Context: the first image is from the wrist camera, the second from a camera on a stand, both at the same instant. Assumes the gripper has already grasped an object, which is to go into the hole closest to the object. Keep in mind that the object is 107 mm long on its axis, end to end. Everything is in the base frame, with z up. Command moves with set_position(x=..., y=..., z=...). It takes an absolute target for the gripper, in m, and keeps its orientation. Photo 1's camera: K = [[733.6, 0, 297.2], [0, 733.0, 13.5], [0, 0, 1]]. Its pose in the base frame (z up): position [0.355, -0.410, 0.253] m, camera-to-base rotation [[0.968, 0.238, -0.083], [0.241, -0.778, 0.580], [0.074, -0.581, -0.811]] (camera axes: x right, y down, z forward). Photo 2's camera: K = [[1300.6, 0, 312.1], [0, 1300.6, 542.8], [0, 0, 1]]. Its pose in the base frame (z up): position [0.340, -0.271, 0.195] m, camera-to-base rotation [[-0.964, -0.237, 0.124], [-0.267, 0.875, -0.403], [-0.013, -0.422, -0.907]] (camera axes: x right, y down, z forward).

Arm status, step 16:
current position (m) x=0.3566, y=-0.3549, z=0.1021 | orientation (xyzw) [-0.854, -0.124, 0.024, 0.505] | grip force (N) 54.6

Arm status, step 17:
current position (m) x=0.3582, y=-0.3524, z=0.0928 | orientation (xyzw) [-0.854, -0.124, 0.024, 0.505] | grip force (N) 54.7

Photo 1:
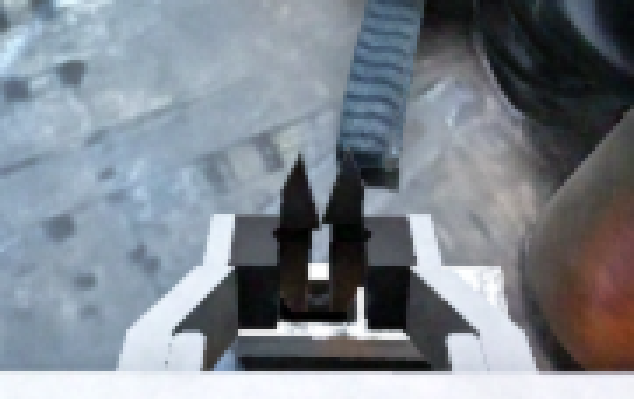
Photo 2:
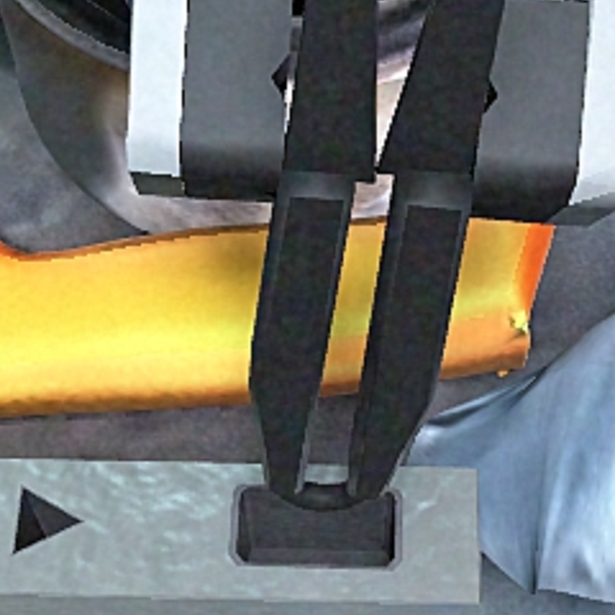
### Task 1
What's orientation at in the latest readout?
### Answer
[-0.854, -0.124, 0.024, 0.505]

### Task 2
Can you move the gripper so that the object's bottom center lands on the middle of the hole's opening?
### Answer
set_position(x=0.3581, y=-0.3501, z=0.0899)
